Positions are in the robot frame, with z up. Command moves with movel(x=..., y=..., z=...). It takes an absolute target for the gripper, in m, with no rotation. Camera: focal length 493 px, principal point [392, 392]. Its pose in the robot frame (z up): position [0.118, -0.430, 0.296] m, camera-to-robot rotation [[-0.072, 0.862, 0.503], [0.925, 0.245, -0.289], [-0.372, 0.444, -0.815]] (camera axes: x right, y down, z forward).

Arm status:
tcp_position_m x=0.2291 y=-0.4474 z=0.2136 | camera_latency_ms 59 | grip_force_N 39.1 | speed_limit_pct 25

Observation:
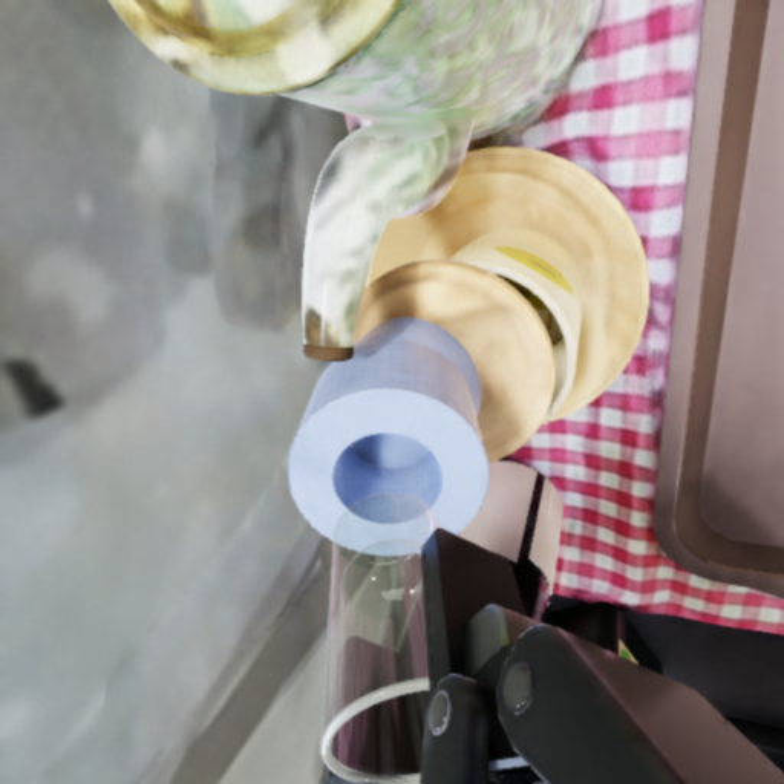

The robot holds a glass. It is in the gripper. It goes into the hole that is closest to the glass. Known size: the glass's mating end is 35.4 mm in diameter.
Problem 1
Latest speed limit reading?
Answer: 25%
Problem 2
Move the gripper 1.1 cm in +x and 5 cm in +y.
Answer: movel(x=0.2401, y=-0.3974, z=0.2136)
